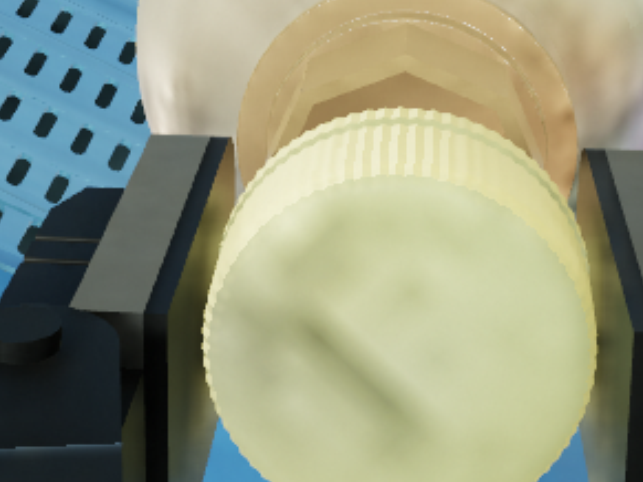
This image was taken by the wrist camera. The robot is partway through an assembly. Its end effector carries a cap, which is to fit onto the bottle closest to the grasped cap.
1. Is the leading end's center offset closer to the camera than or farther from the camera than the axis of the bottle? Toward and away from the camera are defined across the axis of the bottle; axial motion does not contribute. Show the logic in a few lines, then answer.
Leading end at [402, 284], bottle at [401, 194]
Gap along the axis ≈ 10.3 mm
Pushed straight on, it lands at [404, 236]
Its miss has a component of 41.5 px farther from the camera
Scale that way ≈ 10.81 px/mm
Offset = 41.5 / 10.81 = 3.8 mm
Answer: Farther

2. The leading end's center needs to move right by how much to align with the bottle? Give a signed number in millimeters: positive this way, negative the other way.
-0.5

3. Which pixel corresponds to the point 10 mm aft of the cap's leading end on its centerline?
[401, 336]

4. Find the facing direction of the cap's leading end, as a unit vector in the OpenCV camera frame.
[0.07, -0.20, 0.98]

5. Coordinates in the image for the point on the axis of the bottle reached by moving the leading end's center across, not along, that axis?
[398, 240]
